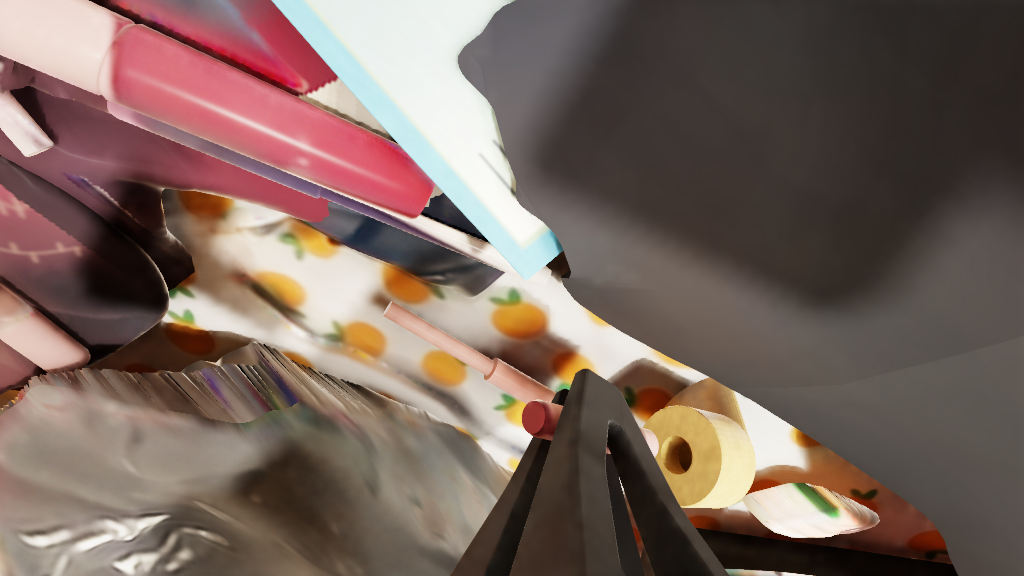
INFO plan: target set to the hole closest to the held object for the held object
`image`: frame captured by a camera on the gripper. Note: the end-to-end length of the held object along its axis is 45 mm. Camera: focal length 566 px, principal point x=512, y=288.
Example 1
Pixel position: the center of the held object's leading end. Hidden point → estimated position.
x=645, y=445
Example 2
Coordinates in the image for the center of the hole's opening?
x=676, y=454
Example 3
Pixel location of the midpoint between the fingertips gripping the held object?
x=587, y=388
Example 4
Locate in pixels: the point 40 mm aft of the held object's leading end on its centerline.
x=548, y=420
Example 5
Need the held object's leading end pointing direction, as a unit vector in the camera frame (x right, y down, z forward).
[0.72, 0.32, 0.61]
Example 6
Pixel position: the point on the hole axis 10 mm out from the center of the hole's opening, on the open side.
x=658, y=452
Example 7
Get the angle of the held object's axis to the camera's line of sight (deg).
35.1°
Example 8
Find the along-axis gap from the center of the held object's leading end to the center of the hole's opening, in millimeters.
20.1 mm
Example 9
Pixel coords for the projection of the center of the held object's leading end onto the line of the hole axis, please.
x=638, y=449
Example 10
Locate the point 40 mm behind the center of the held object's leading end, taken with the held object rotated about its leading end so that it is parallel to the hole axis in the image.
x=548, y=431
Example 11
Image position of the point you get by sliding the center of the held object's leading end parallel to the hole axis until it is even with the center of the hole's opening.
x=684, y=450
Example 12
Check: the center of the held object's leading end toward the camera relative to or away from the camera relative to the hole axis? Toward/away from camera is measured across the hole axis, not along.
Toward
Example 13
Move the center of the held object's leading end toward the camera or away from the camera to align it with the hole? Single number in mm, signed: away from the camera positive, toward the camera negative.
2.5
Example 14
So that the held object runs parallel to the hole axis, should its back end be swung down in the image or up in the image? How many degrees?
Down, 3.6°
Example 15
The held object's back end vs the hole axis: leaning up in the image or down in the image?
Up
